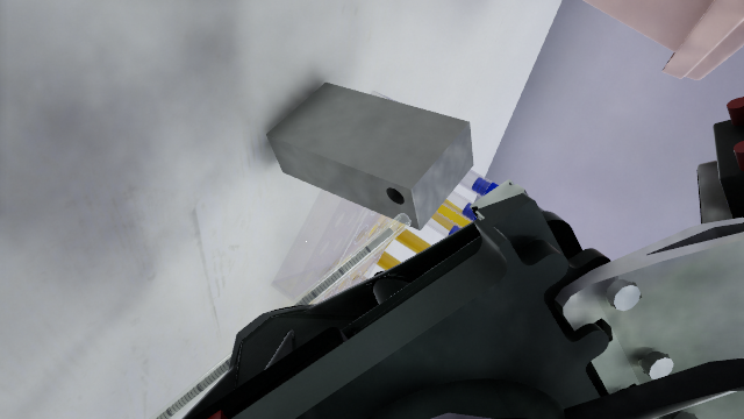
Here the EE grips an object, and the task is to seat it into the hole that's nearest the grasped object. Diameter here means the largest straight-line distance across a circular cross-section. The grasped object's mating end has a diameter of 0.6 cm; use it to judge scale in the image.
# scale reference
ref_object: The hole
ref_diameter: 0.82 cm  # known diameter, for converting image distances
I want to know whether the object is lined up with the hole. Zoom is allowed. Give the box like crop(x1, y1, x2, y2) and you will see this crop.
crop(350, 160, 470, 280)
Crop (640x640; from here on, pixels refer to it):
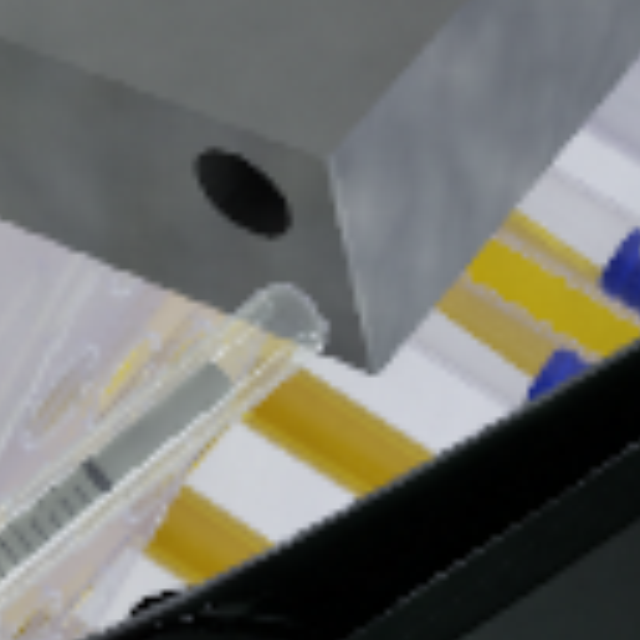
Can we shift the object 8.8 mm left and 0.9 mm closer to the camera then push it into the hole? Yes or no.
No. Swing the object's rear end 10 deg right and 19 deg closer to the camera, pivoting on its leading end. Then make that move, and guide it straight in.
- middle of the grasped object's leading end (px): x=310, y=305
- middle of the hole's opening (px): x=242, y=194
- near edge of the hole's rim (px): x=261, y=170
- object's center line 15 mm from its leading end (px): x=146, y=438
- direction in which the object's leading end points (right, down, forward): [0.77, -0.62, 0.14]
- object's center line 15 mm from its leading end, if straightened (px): x=186, y=451
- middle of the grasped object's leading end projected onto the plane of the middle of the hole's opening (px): x=332, y=278
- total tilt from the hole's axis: 21 deg
